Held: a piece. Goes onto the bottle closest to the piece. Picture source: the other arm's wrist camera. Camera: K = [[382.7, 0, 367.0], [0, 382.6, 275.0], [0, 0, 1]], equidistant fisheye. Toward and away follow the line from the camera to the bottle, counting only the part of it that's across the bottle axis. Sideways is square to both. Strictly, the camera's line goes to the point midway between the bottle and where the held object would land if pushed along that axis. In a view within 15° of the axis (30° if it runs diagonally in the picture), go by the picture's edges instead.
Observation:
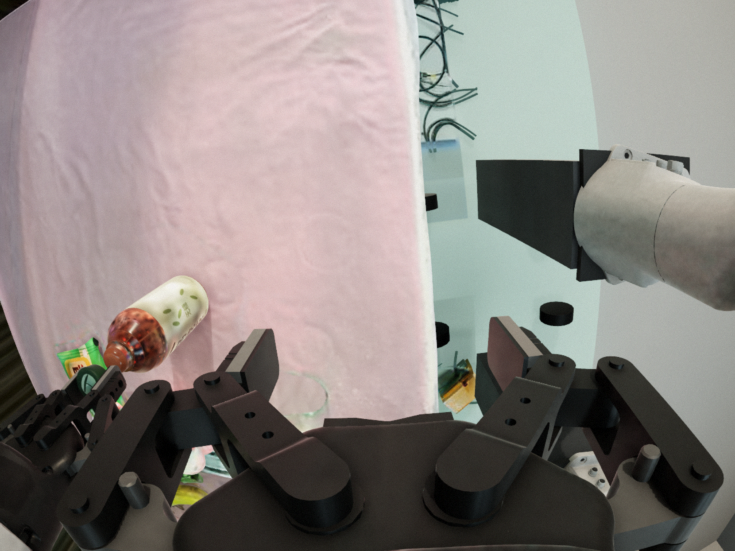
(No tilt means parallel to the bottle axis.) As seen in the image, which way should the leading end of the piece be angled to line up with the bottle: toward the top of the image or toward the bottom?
top
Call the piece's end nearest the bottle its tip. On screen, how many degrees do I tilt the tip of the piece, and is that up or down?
12.5°, up
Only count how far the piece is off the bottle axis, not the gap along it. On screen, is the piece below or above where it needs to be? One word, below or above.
below
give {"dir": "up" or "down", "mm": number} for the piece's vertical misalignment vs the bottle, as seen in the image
{"dir": "down", "mm": 3.9}
